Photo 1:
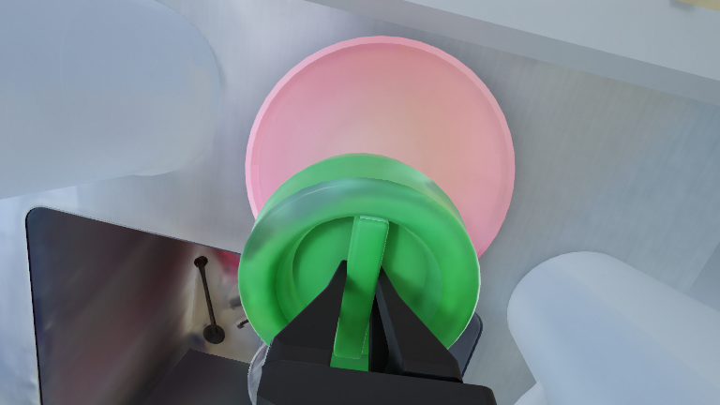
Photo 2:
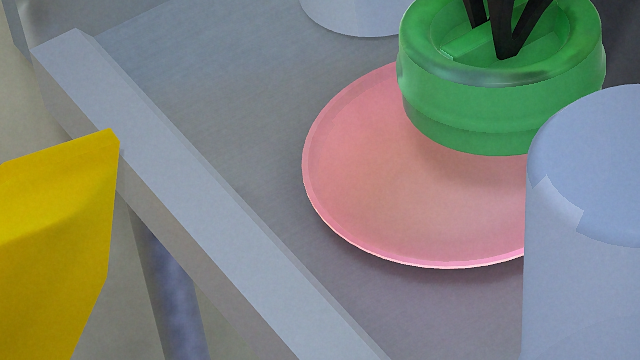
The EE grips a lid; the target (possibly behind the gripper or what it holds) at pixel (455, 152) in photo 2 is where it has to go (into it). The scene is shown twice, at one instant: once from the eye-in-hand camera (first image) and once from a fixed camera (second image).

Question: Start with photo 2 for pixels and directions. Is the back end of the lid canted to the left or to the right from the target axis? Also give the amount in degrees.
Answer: right, 1 deg
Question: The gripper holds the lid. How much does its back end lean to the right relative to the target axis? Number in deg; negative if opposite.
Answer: 1
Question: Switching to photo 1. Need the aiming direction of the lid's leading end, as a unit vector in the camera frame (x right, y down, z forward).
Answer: [0.01, -0.35, 0.94]
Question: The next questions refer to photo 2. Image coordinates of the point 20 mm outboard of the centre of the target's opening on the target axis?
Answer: (453, 129)
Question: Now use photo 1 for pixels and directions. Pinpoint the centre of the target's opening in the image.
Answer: (376, 184)
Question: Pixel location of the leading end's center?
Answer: (359, 244)
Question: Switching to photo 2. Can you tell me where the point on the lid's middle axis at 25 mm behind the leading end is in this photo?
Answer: (500, 62)
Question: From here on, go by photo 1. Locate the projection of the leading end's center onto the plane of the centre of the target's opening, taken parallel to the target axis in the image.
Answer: (361, 228)
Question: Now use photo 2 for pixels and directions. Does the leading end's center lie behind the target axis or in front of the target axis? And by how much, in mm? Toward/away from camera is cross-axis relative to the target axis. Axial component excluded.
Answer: behind, 18 mm
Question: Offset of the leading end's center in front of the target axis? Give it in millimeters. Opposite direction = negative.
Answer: -18
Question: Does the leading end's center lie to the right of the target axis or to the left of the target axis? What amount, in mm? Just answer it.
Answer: right, 31 mm
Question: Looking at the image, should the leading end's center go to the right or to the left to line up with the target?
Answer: left
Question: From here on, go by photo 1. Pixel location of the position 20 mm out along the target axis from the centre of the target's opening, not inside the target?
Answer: (376, 191)
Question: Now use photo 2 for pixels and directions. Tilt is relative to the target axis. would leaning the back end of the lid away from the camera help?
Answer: no
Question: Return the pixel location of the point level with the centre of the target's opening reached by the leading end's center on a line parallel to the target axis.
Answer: (502, 129)
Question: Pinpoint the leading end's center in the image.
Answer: (501, 94)
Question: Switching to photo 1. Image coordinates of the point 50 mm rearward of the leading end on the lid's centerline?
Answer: (358, 290)
